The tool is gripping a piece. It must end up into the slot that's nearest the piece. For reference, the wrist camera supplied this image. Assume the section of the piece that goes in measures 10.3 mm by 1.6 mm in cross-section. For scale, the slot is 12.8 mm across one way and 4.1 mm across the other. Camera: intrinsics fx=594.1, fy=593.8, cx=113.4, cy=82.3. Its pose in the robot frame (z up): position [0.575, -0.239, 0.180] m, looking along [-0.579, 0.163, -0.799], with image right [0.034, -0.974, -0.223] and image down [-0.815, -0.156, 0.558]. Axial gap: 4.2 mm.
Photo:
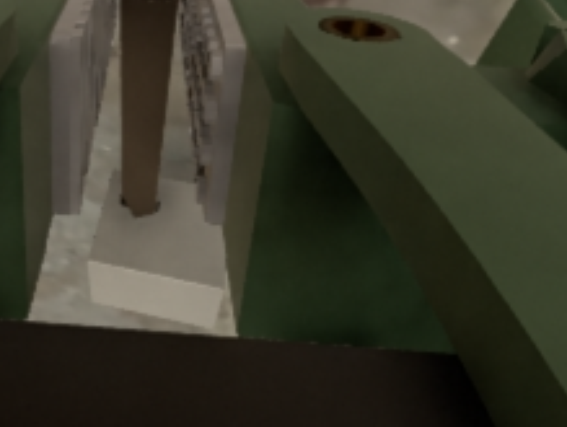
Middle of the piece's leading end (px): (137, 217)
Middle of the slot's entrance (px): (139, 203)
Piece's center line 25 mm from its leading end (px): (140, 158)
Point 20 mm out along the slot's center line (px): (140, 167)
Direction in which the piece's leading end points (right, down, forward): [-0.01, 0.78, 0.63]
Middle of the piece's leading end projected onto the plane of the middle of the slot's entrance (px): (137, 224)
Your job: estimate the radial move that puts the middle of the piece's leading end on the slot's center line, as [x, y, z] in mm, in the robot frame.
[1.7, 0.8, -7.0]
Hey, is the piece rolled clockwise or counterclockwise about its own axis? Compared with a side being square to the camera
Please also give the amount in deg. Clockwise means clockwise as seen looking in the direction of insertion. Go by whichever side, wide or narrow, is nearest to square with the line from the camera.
Clockwise, 10°
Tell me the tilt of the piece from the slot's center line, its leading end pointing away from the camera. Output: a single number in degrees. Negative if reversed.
-9
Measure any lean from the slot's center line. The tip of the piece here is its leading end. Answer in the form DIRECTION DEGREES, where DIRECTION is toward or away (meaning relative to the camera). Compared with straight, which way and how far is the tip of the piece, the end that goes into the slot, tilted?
toward 9
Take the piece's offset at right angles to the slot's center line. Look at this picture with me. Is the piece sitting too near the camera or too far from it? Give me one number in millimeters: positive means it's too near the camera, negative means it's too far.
+7.2 mm
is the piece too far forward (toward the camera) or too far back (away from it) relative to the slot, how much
too far forward, 7.2 mm
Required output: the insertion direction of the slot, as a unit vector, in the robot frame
[-0.97, 0.00, -0.23]
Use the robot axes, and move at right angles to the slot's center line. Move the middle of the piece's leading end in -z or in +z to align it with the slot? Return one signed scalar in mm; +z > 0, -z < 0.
-7.0
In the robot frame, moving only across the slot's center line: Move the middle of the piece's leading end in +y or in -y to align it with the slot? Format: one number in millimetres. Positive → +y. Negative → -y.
0.8
